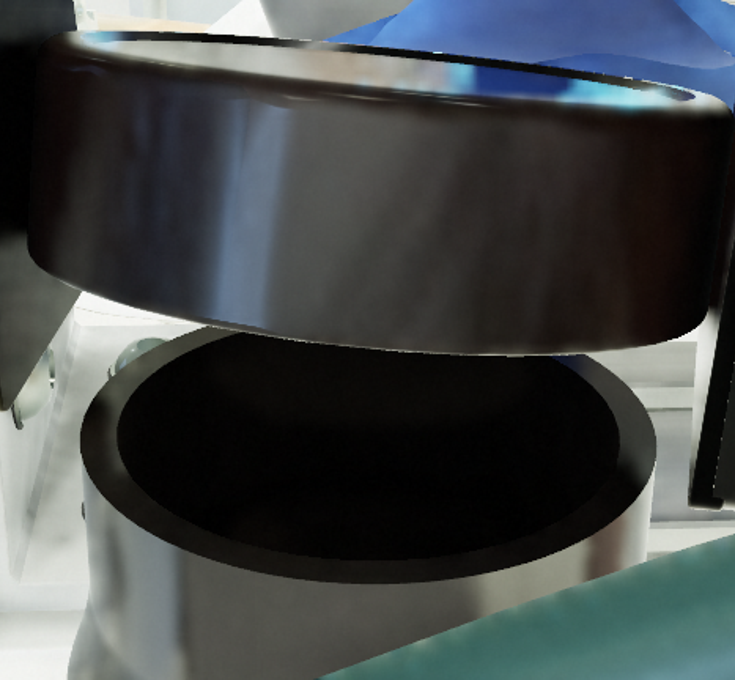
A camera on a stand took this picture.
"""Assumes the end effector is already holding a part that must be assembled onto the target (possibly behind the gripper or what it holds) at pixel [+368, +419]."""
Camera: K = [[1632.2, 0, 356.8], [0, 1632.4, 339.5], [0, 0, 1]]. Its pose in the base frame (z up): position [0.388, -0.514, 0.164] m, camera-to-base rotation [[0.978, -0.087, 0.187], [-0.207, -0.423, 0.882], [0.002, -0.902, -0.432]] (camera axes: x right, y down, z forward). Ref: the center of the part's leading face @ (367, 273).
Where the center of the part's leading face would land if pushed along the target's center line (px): (366, 419)

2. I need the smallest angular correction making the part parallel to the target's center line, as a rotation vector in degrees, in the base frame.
[11, -8, 0]
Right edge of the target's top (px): (656, 421)
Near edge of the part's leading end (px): (375, 351)

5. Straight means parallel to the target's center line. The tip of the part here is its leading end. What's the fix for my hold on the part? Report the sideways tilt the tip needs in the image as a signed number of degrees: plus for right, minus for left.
5°

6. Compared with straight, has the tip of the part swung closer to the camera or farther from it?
closer

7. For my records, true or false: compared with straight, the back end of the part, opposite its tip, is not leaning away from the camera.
False
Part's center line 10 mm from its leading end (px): (382, 124)

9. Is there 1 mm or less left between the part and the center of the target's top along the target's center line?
No

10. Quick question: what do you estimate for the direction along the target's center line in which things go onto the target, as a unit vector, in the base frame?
[0.00, 0.00, -1.00]
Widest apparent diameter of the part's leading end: 681 px
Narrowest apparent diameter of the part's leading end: 129 px
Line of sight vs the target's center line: 62°
